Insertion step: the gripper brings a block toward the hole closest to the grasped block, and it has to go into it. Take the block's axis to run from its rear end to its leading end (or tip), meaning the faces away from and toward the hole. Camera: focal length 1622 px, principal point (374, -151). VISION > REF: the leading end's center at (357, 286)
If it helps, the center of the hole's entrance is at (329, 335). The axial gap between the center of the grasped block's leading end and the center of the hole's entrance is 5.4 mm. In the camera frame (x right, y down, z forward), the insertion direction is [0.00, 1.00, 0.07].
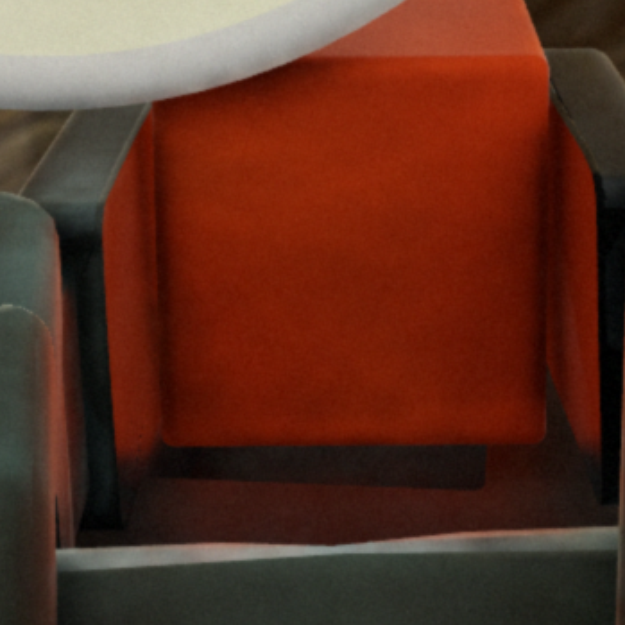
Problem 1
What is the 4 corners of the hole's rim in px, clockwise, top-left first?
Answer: (228, 233), (498, 240), (484, 491), (82, 474)

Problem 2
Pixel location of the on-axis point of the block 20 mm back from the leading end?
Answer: (355, 73)

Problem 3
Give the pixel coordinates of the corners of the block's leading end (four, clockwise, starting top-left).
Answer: (229, 176), (490, 174), (547, 449), (159, 452)

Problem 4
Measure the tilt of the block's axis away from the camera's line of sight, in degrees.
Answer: 67°

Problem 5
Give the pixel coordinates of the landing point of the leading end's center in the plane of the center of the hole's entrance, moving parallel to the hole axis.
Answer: (357, 343)

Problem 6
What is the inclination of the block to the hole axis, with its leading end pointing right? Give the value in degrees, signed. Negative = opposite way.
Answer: 0

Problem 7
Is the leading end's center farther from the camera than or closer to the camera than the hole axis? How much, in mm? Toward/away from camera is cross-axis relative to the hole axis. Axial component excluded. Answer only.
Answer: Closer, 2.2 mm

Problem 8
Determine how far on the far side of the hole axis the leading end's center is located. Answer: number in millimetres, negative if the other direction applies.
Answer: -2.2

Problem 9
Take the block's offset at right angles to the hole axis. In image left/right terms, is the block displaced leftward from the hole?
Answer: No

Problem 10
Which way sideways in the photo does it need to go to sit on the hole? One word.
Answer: left

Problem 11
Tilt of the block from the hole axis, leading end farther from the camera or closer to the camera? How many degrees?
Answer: Farther, 5°

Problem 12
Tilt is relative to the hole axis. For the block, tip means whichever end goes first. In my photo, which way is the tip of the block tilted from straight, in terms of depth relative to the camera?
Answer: Away from the camera

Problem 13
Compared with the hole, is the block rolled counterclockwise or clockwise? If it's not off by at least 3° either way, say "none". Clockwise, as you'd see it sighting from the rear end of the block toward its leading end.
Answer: Counterclockwise

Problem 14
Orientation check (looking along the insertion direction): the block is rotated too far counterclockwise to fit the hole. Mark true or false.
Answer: True

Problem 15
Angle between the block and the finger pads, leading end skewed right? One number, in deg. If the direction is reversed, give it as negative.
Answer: -1

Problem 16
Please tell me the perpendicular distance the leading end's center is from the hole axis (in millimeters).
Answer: 3.4 mm
